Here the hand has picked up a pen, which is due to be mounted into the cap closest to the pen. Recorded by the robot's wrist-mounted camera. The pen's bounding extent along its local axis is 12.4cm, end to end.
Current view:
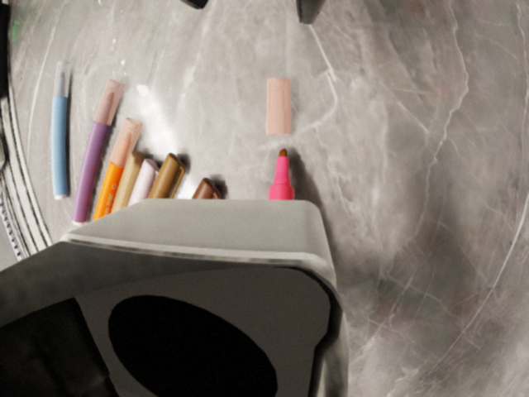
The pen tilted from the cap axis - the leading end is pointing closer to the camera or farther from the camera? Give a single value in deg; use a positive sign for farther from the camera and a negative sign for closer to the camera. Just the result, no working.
28
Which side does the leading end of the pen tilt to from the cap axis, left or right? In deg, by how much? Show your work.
Leading end at (283,148)
30 mm back along its center line: (282,193)
If it were straight, that would be at (283,195)
The difference has a component of 1.5 px left
At about 1.62 px/mm, that's 1.5 / 1.62 = 0.9 mm
Its back end leans asin(0.9 / 30) = 2° that way, so its leading end points right
Answer: Right, 2°
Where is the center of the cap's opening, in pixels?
(278,134)
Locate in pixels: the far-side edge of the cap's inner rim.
(278,134)
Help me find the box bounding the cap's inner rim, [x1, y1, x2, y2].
[269, 134, 286, 134]
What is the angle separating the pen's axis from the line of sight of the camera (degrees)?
62°
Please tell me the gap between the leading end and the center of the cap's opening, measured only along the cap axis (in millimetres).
8.6 mm
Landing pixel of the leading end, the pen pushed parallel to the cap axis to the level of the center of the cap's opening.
(283,134)
